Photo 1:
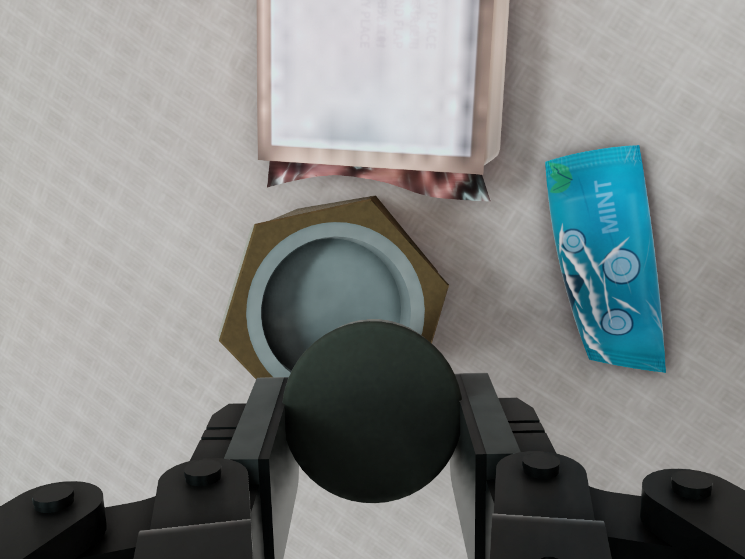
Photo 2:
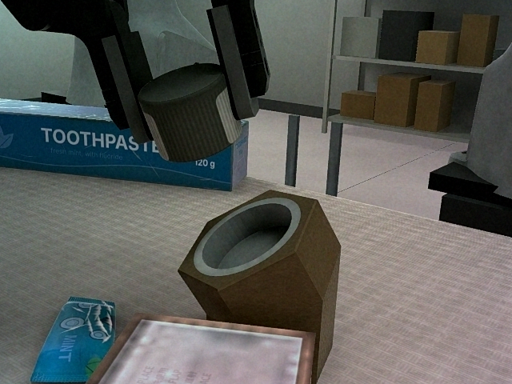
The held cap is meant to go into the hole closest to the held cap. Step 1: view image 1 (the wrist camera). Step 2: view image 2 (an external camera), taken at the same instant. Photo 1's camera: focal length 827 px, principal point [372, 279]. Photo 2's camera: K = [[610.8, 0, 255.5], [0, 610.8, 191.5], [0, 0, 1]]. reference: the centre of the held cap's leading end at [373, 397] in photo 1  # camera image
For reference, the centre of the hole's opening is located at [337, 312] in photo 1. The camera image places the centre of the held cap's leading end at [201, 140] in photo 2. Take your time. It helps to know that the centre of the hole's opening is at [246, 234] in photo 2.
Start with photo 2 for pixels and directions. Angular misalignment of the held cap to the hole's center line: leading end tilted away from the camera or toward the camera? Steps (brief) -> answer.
Leading end at [201, 140]
20 mm back along its center line: [183, 89]
If it were straight, that would be at [172, 91]
The difference has a component of 1.5 px toward the camera
At about 0.71 px/mm, that's 1.5 / 0.71 = 2.1 mm
Its back end leans asin(2.1 / 20) = 6° that way, so its leading end points away from the camera
Answer: Away

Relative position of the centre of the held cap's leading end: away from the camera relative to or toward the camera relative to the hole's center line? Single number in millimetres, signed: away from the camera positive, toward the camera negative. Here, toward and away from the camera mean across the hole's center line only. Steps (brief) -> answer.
Leading end at [201, 140], hole at [246, 234]
Gap along the axis ≈ 33.6 mm
Pushed straight in, it lands at [244, 214]
Its miss has a component of 18.6 px away from the camera
Scale that way ≈ 1.26 px/mm
Offset = 18.6 / 1.26 = 14.8 mm
Answer: 14.8

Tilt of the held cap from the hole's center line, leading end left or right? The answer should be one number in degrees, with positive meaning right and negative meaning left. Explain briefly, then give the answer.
Leading end at [201, 140]
20 mm back along its center line: [183, 89]
If it were straight, that would be at [172, 91]
The difference has a component of 10.1 px right
At about 2.96 px/mm, that's 10.1 / 2.96 = 3.4 mm
Its back end leans asin(3.4 / 20) = 10° that way, so its leading end points left
Answer: -10
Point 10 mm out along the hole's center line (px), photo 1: [343, 314]
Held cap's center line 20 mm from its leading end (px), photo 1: [372, 410]
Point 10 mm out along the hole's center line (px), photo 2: [233, 212]
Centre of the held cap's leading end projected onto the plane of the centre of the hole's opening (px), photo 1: [346, 375]

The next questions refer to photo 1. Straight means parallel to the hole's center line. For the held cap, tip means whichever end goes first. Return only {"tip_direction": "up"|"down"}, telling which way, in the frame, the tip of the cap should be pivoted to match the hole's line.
{"tip_direction": "up"}

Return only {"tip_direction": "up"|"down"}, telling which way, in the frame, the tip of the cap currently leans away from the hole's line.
{"tip_direction": "down"}
